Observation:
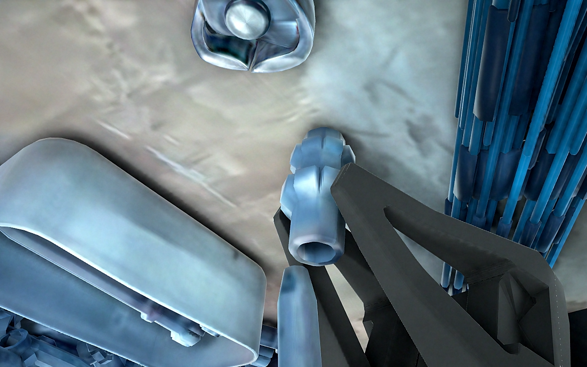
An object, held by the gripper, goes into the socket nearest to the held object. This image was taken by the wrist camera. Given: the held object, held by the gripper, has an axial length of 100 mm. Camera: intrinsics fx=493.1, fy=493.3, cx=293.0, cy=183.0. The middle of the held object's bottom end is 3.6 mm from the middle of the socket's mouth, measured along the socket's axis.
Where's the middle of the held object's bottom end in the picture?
(295, 271)

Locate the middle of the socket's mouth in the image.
(316, 252)

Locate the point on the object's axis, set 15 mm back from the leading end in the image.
(298, 323)

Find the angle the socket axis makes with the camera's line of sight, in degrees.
58

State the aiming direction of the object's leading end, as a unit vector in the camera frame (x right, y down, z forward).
[-0.04, -0.77, 0.64]

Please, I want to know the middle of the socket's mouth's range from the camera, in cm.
13.5 cm

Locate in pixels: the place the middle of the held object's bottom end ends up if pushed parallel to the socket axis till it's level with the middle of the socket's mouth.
(296, 260)

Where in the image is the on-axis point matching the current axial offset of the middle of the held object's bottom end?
(315, 263)

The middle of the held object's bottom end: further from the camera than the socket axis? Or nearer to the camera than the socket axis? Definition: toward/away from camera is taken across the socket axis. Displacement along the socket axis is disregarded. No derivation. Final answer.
Further

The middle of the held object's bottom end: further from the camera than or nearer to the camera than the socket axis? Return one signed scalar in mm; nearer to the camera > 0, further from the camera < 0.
-4.9

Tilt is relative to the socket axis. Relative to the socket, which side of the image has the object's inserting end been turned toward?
Left
